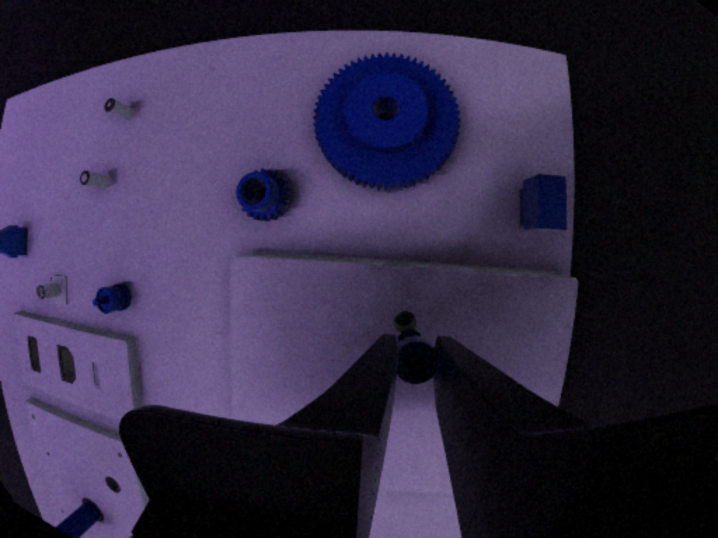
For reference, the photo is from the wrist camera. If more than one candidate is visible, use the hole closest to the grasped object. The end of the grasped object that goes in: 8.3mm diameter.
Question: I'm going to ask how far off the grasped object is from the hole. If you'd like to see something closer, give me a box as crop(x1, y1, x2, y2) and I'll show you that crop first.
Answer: crop(340, 280, 490, 430)
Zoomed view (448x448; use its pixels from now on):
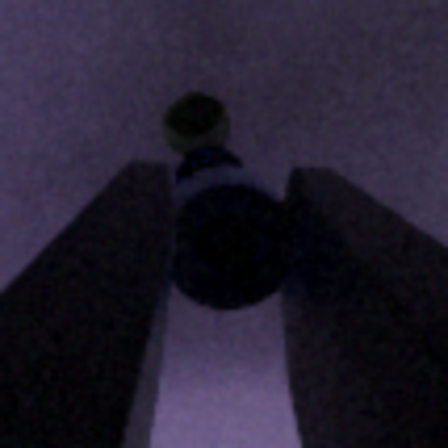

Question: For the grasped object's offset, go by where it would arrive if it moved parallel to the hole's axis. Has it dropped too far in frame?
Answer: Yes

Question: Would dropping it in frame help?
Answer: No

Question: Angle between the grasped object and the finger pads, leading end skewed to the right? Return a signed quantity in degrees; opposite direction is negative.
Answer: 2

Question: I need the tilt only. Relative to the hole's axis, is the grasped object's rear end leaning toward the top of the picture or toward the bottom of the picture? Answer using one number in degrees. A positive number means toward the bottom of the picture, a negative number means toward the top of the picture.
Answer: 0

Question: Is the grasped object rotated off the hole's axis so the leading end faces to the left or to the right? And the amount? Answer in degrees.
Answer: 0°
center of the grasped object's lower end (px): (210, 177)
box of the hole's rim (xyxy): [163, 93, 229, 158]
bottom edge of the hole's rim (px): (195, 159)
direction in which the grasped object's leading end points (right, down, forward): [0.08, -0.06, 1.00]

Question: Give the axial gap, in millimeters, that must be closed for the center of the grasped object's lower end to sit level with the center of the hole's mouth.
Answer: Hard to tell when looking along the axis: probably 11 to 27 mm. A look from the side would help.
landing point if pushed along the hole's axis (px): (203, 145)
